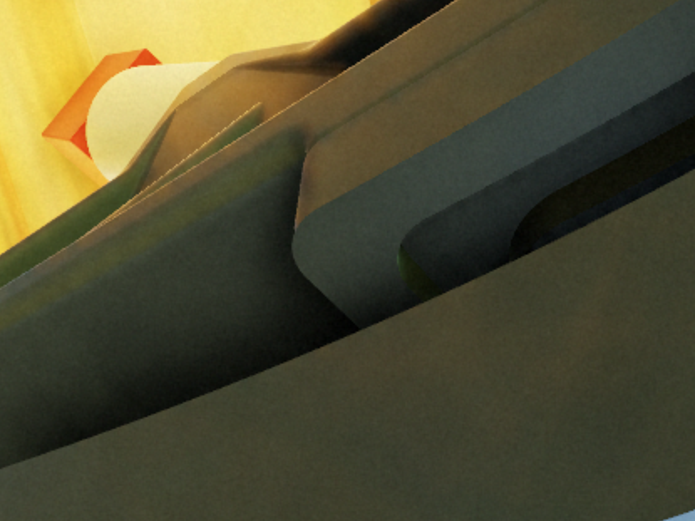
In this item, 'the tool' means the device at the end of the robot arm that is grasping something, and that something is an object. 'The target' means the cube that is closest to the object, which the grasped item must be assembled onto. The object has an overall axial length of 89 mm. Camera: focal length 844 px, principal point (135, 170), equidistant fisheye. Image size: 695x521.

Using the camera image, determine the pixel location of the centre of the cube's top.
(153, 133)
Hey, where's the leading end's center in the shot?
(145, 129)
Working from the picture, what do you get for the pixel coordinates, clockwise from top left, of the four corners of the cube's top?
(146, 46), (232, 127), (161, 220), (69, 140)
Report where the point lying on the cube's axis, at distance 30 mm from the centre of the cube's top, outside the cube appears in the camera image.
(208, 138)
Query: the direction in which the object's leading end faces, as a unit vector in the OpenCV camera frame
[-0.34, -0.09, 0.94]
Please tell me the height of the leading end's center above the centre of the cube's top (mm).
2.2 mm
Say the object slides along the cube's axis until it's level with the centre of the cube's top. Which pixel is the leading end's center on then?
(142, 129)
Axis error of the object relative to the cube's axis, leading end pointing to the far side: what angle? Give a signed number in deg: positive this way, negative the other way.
0
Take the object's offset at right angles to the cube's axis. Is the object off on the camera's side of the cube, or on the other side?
the camera's side
